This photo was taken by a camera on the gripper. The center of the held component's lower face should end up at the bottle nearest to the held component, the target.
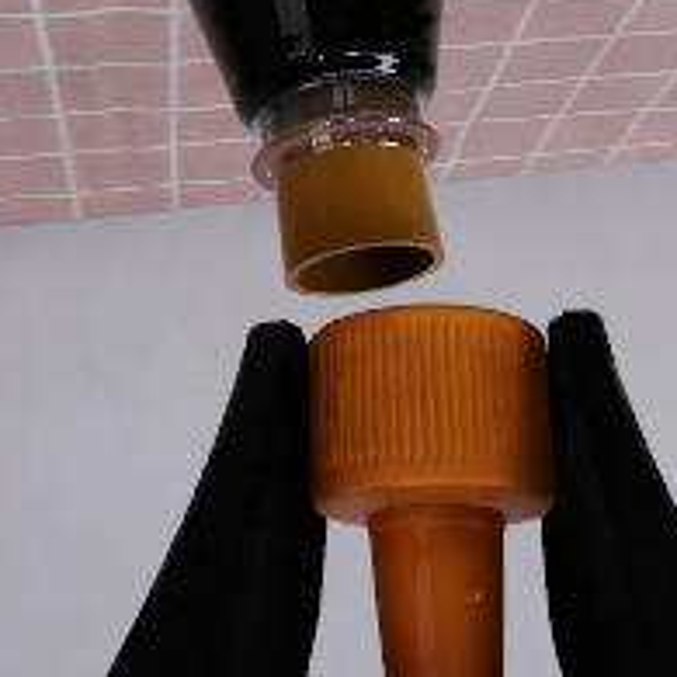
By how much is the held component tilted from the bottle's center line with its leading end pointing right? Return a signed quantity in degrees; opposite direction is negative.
8
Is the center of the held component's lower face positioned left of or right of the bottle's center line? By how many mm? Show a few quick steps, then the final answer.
Leading end at [426, 344], bottle at [365, 270]
Gap along the axis ≈ 16.1 mm
Pushed straight on, it lands at [404, 227]
Its miss has a component of 45.5 px right
Scale that way ≈ 6.78 px/mm
Offset = 45.5 / 6.78 = 6.7 mm
Answer: 6.7 mm right
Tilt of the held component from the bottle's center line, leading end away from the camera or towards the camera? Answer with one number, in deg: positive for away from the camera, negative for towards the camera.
5
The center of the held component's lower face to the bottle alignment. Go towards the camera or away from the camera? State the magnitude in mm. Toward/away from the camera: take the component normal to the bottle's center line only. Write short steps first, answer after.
Leading end at [426, 344], bottle at [365, 270]
Gap along the axis ≈ 16.1 mm
Pushed straight on, it lands at [404, 227]
Its miss has a component of 35.2 px towards the camera
Scale that way ≈ 2.15 px/mm
Offset = 35.2 / 2.15 = 16.4 mm
Answer: 16.4 mm away
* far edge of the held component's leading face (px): [428, 379]
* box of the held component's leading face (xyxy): [307, 301, 545, 380]
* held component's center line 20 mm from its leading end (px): [433, 514]
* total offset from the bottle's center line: 17.7 mm
